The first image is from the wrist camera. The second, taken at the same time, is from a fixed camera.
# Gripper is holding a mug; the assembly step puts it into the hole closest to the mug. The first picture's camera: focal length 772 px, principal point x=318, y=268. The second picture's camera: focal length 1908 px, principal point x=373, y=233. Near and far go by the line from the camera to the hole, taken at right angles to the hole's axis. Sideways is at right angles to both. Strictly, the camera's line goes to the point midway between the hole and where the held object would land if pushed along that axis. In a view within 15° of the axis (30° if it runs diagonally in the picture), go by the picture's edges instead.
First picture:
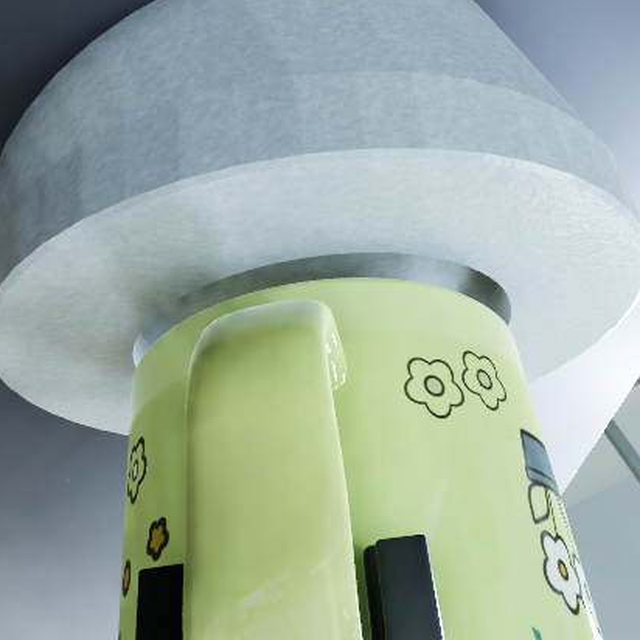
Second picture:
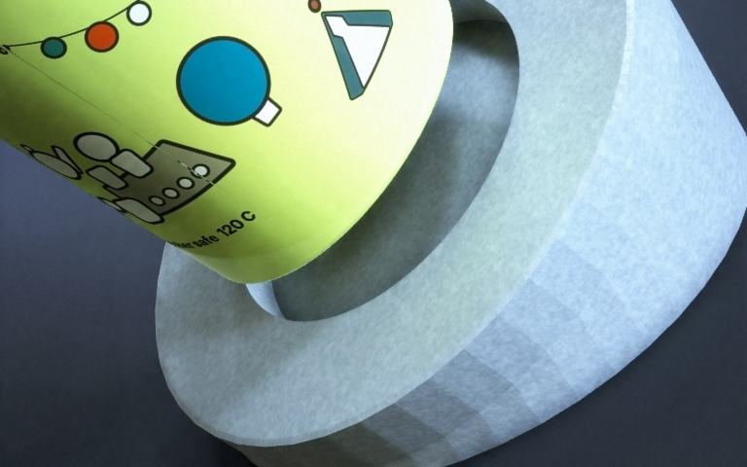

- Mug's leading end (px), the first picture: x=325, y=379
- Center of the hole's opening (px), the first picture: x=324, y=348
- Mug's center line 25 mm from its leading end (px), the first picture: x=338, y=490
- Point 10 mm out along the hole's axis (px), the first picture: x=330, y=388
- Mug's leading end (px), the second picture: x=328, y=128
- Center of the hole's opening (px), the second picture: x=372, y=153
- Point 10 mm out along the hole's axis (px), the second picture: x=342, y=130
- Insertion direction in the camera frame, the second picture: [0.68, 0.49, 0.55]
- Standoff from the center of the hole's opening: 9.9 mm
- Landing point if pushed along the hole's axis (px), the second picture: x=357, y=150
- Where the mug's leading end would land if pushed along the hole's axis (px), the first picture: x=319, y=338
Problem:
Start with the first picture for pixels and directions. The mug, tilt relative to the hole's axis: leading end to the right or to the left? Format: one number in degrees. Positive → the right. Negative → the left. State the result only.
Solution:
1
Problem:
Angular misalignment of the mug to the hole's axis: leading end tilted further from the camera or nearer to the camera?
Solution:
Further
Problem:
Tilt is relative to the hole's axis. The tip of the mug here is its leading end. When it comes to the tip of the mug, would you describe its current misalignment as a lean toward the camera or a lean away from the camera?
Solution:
Away
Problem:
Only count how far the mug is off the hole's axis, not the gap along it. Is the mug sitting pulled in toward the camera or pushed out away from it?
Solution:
Pulled in toward the camera, 5.9 mm.
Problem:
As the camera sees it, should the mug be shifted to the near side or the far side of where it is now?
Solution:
the far side
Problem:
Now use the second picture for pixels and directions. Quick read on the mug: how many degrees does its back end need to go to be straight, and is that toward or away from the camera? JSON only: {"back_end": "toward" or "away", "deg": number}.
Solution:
{"back_end": "toward", "deg": 5}
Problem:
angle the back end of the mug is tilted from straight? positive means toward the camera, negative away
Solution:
-5°
